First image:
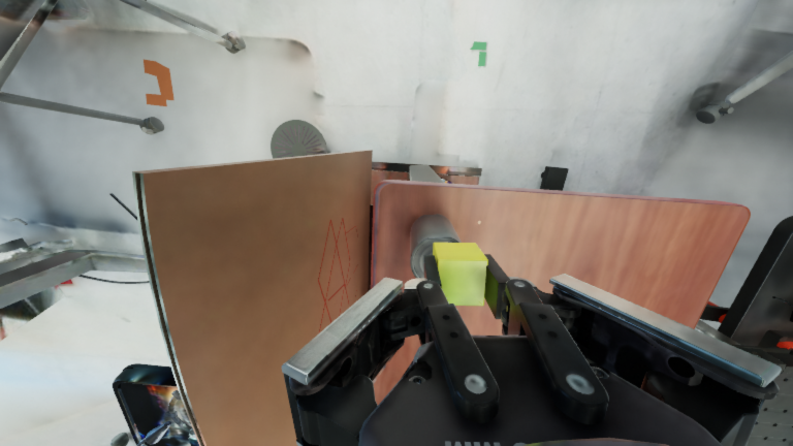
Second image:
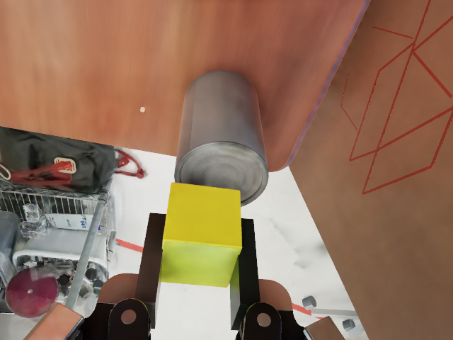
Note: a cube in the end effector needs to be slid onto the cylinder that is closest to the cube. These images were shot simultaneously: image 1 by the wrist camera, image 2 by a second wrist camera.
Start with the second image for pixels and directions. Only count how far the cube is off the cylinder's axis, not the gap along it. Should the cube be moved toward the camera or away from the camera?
toward the camera

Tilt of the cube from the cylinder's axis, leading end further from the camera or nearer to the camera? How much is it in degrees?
2 degrees nearer

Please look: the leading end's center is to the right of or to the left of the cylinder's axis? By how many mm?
8.7 mm left

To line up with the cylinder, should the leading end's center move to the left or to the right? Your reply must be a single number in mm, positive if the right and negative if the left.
8.7

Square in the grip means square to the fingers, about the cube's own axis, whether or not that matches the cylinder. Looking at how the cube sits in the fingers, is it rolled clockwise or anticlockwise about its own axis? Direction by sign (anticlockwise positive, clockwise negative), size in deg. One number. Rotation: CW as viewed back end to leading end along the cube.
-2

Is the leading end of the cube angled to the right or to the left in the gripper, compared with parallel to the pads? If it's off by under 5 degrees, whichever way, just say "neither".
neither

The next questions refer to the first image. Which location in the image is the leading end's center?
[453, 262]

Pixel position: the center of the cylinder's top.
[439, 262]

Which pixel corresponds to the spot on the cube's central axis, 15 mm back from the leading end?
[457, 272]

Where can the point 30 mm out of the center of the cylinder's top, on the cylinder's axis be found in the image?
[444, 283]

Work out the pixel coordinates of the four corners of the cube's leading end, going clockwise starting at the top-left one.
[432, 241], [475, 242], [472, 282], [431, 282]

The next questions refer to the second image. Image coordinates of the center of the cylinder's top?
[221, 178]

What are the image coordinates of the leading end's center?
[201, 208]

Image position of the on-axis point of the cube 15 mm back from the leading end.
[199, 236]

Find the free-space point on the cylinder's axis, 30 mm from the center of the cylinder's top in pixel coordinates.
[221, 230]

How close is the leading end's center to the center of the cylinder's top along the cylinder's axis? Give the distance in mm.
13.6 mm

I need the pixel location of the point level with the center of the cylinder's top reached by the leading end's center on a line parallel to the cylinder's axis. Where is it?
[202, 186]

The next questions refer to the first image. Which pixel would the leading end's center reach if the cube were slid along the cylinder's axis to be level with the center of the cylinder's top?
[450, 254]
